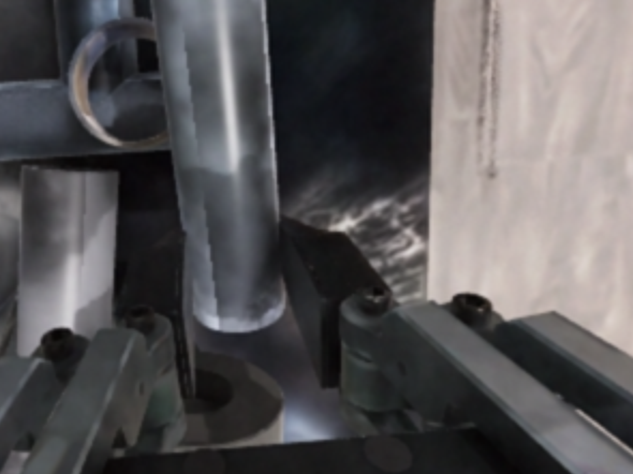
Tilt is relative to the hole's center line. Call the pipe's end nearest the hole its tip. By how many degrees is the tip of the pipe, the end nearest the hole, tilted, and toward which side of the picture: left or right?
7° to the right
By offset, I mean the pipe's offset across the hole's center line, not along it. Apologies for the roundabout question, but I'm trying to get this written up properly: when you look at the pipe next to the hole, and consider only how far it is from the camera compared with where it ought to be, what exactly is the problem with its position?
It's too close to the camera
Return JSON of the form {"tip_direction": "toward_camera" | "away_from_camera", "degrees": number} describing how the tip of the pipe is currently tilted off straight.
{"tip_direction": "away_from_camera", "degrees": 12}
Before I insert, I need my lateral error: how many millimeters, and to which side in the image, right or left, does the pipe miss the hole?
14.5 mm, right
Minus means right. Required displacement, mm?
14.5 mm
